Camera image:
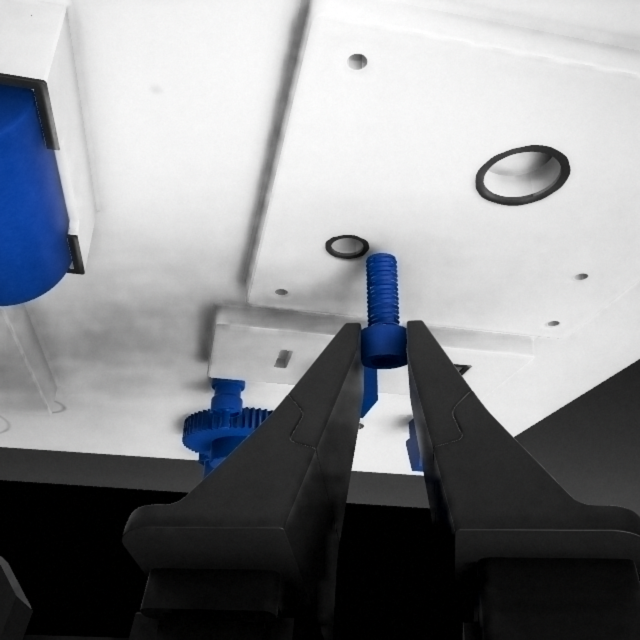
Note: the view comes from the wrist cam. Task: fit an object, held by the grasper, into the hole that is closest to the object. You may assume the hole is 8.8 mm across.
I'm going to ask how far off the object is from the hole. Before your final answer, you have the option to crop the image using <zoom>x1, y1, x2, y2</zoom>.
<zoom>280, 220, 450, 390</zoom>
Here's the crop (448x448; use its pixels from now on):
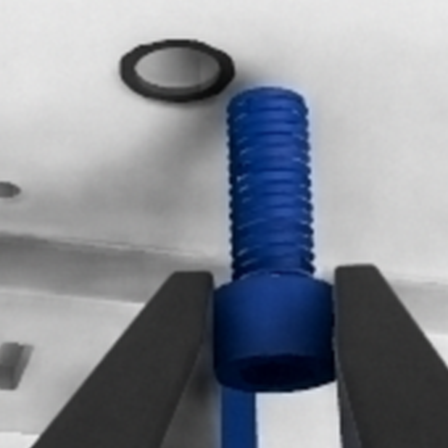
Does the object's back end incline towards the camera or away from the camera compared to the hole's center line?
Away
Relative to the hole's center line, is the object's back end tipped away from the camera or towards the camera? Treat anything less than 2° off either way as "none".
Away
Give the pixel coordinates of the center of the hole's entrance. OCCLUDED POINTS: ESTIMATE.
(177, 71)
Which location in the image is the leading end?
(267, 105)
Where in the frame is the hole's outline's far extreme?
(178, 94)
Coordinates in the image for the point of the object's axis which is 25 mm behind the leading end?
(275, 342)
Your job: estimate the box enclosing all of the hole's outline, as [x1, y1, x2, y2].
[134, 47, 220, 94]
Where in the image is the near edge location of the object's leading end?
(267, 86)
